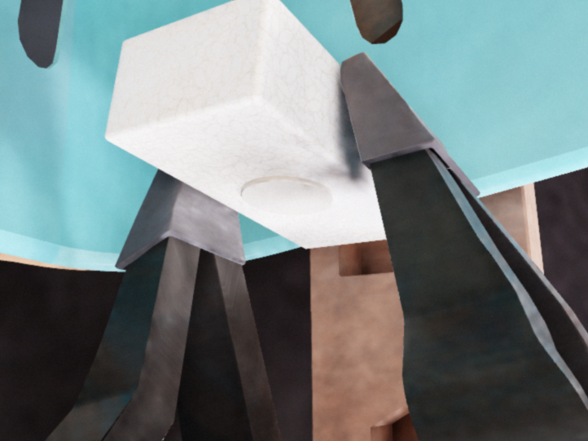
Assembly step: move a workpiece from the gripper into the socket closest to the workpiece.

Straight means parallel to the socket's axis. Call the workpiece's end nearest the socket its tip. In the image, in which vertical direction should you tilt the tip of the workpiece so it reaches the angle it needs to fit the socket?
Up
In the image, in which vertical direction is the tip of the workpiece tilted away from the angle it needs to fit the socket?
Down
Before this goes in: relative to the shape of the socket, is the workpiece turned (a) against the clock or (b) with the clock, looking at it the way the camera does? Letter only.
b
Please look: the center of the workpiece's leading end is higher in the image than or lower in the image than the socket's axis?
Higher
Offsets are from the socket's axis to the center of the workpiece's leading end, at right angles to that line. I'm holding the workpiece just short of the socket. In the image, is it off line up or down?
up
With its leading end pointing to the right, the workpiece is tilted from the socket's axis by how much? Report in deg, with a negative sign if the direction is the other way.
7
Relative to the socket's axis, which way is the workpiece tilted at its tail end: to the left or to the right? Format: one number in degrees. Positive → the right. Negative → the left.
-7
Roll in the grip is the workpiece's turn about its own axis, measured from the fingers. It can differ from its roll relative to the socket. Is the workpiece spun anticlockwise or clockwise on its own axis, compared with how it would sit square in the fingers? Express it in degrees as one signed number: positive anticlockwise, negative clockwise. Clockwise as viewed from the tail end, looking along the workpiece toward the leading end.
-12
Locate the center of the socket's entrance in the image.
x=394, y=233
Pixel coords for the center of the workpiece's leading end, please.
x=363, y=203
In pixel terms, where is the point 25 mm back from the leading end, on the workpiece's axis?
x=313, y=165
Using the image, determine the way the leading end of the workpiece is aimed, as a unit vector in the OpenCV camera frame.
[0.51, 0.33, 0.79]
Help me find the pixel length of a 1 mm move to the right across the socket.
3.5
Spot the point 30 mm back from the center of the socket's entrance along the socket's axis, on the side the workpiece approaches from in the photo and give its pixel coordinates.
x=357, y=207
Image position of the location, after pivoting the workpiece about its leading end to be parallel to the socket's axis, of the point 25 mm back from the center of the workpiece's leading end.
x=324, y=175
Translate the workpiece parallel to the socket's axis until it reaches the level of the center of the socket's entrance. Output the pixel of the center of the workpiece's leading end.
x=388, y=222
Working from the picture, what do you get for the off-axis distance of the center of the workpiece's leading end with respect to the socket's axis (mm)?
3.9 mm
